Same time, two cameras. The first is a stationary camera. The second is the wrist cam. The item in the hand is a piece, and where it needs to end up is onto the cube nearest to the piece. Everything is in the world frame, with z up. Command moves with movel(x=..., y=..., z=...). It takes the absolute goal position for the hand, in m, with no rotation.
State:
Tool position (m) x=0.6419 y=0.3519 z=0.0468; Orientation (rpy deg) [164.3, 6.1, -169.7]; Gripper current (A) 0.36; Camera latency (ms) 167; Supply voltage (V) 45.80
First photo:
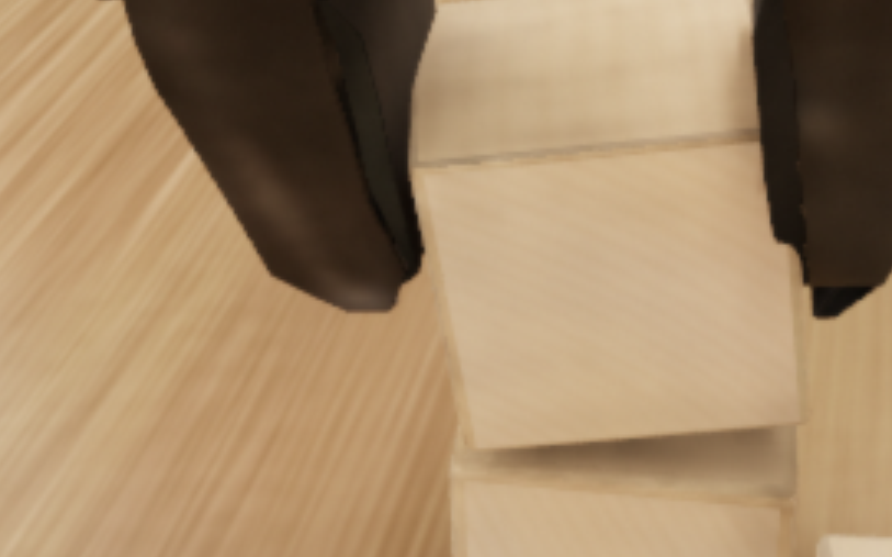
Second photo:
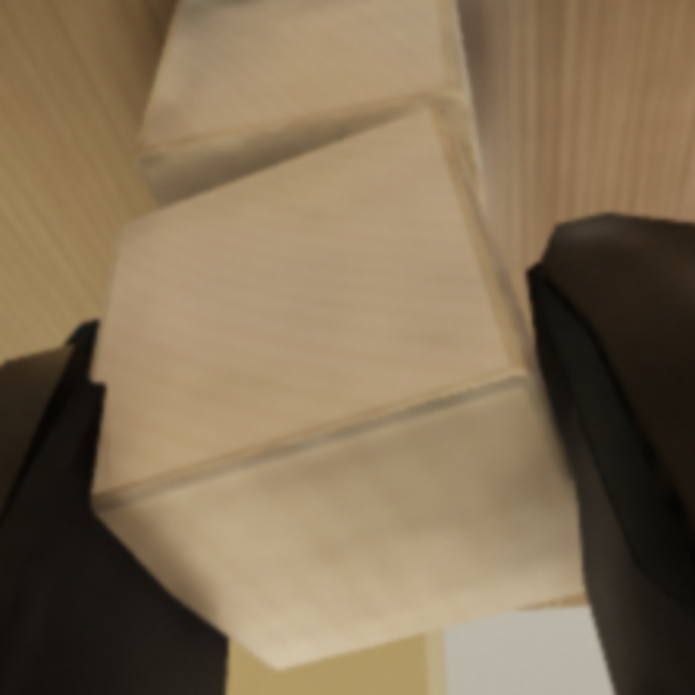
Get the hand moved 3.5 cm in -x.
movel(x=0.6069, y=0.3519, z=0.0468)
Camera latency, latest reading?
167 ms
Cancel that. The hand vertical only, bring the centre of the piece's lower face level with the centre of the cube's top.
movel(x=0.6419, y=0.3519, z=0.0414)
